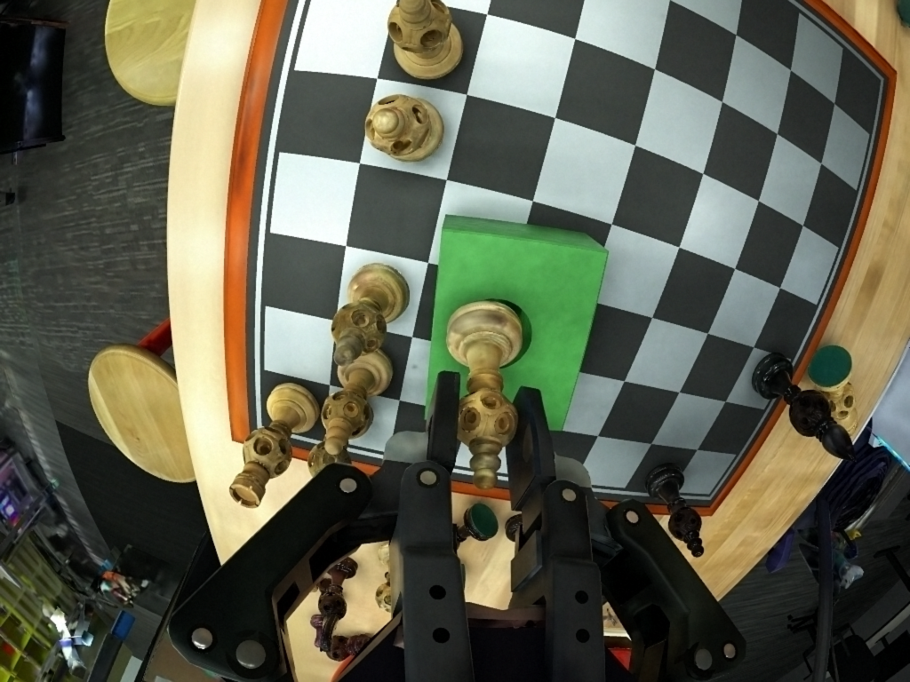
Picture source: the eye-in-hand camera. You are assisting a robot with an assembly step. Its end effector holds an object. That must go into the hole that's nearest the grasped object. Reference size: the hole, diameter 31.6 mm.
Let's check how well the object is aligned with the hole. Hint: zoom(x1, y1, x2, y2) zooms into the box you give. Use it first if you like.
zoom(320, 210, 650, 540)
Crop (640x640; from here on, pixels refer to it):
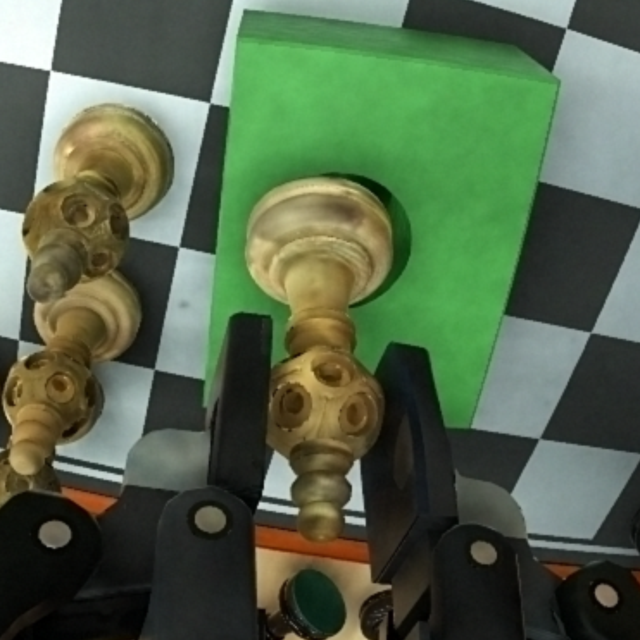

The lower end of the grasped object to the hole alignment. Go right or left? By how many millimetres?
right, 3.0 mm

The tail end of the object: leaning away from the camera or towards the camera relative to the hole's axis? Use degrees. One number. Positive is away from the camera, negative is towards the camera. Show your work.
If it were straight, the object would be seen about 24° from end-on
It's seen about 44° from end-on
Its tail end leans 44 - 24 = 20° away from the camera, so its leading end points towards the camera
Answer: 20

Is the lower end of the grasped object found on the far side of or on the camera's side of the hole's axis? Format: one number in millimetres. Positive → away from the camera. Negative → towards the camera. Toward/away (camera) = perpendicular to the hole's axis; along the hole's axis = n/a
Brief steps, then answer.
Leading end at [319, 227], hole at [336, 244]
Gap along the axis ≈ 4.6 mm
Pushed straight in, it lands at [318, 218]
Its miss has a component of 27.9 px towards the camera
Scale that way ≈ 4.39 px/mm
Offset = 27.9 / 4.39 = 6.4 mm
Answer: -6.4

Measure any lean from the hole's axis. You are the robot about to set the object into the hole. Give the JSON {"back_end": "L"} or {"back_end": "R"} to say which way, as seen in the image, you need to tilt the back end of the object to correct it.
{"back_end": "R"}

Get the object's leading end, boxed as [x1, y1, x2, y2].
[248, 173, 390, 275]

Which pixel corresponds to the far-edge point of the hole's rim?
[344, 309]

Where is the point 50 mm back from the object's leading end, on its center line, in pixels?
[324, 443]
